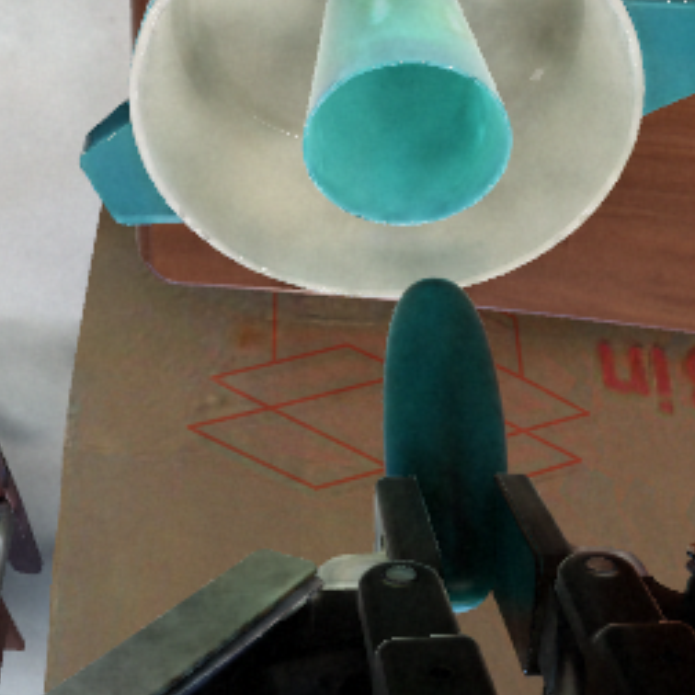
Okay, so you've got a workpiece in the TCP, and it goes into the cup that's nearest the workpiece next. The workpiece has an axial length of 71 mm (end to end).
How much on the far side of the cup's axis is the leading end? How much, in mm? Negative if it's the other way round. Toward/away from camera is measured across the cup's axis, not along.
+12.0
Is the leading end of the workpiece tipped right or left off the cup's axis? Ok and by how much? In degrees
right, 1°
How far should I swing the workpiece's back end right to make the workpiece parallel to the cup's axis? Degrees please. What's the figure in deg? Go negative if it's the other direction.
+1
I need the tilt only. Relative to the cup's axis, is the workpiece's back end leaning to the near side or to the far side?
far side
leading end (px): [432, 286]
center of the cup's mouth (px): [407, 148]
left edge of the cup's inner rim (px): [308, 160]
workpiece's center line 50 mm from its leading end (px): [447, 505]
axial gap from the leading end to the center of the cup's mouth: 33.5 mm
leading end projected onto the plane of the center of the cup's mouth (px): [420, 186]
